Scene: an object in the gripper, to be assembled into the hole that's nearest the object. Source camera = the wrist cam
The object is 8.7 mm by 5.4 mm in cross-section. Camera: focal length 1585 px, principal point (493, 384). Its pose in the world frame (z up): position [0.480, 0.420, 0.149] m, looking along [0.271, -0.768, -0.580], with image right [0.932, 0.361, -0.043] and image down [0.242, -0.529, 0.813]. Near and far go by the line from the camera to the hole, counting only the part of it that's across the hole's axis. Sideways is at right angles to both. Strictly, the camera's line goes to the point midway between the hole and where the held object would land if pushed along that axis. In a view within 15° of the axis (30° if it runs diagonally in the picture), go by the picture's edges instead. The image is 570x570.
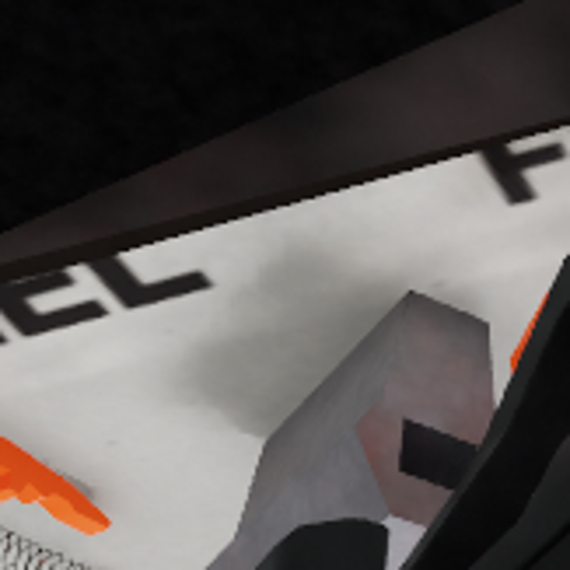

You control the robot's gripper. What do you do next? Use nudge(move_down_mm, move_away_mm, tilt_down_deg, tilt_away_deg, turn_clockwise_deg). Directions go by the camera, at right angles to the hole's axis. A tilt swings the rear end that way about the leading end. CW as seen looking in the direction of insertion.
nudge(1.7, -4.3, 3, -5, 5)
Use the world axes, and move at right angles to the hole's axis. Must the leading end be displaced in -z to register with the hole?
No
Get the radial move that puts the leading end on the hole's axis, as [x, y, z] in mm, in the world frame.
[-1.2, 0.2, 4.5]
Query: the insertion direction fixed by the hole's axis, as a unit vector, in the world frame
[-0.19, -0.98, 0.00]
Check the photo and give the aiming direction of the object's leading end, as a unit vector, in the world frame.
[-0.19, -0.98, 0.10]
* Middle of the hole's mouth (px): (438, 458)
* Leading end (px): (515, 375)
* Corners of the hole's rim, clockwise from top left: (403, 417), (477, 445), (474, 498), (398, 471)
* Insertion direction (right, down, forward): [-0.53, 0.47, 0.70]
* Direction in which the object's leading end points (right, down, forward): [-0.54, 0.55, 0.64]
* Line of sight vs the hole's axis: 42 degrees
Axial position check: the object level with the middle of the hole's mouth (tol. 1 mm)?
No
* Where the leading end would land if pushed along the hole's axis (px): (448, 434)
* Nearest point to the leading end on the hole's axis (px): (506, 399)
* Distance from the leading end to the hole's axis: 5 mm
